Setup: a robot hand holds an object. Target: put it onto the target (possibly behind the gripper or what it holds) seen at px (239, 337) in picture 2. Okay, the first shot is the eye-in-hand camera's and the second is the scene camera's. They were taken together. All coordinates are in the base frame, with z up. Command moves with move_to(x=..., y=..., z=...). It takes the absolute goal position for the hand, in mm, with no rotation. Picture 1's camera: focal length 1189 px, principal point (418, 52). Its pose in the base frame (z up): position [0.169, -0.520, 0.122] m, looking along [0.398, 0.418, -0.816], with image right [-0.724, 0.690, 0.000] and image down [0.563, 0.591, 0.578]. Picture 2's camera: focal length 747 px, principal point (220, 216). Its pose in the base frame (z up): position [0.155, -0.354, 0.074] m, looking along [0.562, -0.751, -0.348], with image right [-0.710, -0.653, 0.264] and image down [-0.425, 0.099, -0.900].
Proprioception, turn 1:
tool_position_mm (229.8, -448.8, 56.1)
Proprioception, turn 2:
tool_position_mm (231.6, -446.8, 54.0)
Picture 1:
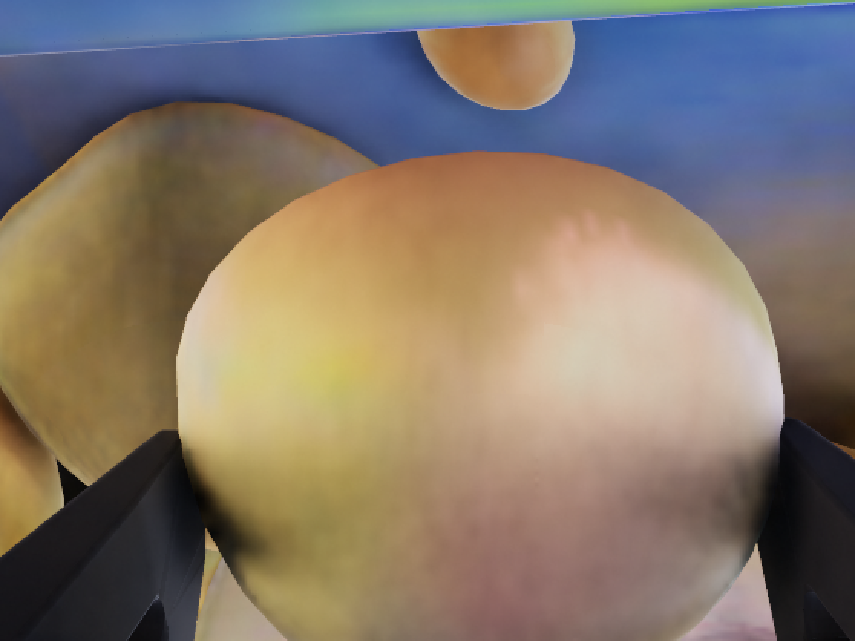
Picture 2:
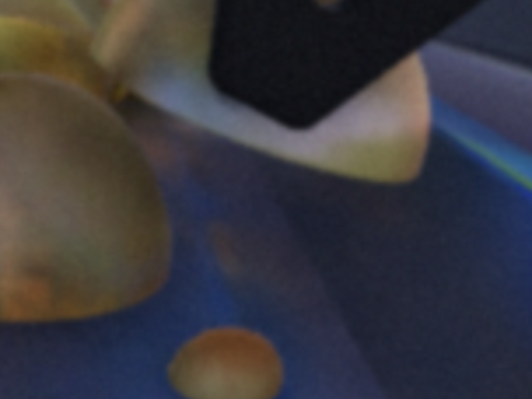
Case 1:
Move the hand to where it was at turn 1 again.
move_to(x=229.8, y=-448.8, z=56.1)

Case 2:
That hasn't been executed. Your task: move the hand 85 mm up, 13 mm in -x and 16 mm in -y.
move_to(x=218.6, y=-462.8, z=139.0)
